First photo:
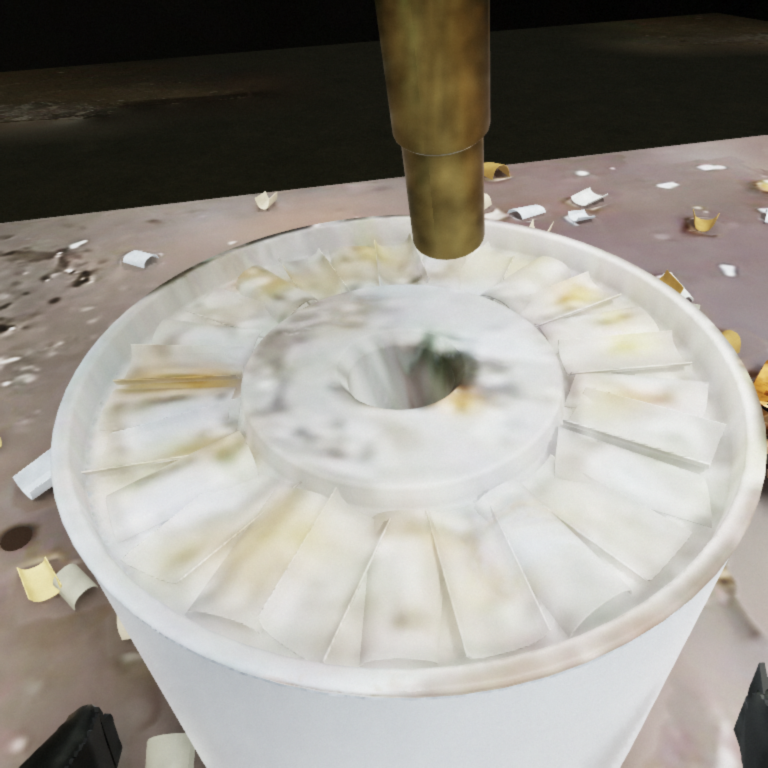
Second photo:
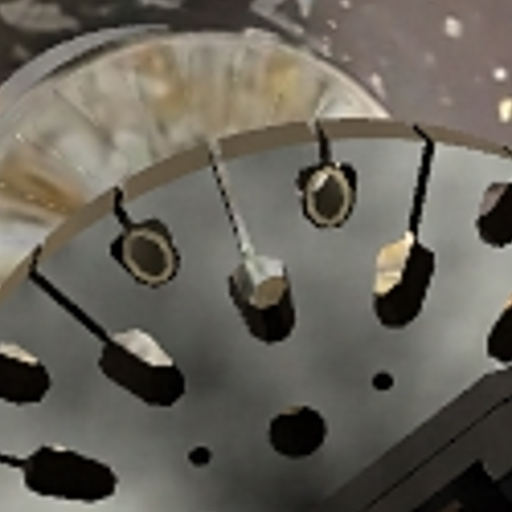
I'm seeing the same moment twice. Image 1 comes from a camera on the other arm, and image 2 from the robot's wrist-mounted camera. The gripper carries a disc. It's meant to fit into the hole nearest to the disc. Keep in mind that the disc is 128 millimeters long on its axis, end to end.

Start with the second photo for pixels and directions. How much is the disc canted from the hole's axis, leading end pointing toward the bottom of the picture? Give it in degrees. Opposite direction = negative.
-8

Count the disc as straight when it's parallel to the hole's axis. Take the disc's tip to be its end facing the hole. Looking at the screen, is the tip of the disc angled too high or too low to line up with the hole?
Too high

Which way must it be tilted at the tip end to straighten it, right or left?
left

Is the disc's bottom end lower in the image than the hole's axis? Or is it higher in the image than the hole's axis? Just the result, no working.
Higher

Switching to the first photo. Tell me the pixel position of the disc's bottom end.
[448, 236]

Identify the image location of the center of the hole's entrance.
[400, 366]

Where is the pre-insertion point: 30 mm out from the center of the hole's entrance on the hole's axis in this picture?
[395, 229]

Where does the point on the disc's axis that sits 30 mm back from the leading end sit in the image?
[437, 76]

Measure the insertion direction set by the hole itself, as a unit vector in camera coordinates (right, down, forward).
[0.04, 0.77, 0.64]

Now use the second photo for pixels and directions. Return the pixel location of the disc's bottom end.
[278, 300]

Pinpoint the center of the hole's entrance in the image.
[206, 281]

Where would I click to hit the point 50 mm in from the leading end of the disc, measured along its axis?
[309, 409]

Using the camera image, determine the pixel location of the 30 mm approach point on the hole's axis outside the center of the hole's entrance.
[236, 314]

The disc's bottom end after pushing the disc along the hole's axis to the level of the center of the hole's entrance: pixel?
[249, 275]

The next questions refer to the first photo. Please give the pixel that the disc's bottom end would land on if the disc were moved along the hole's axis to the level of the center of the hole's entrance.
[445, 345]

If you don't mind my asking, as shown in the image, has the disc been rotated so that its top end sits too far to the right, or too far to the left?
Its top end sits 5° too far to the left.

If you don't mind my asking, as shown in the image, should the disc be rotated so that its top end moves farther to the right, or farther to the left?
Its top end should move 5° farther to the right.

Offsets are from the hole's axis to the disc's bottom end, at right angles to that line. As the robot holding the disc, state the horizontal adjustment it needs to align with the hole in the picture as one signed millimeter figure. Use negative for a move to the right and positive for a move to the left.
+9.4 mm

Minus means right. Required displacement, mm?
9.4 mm
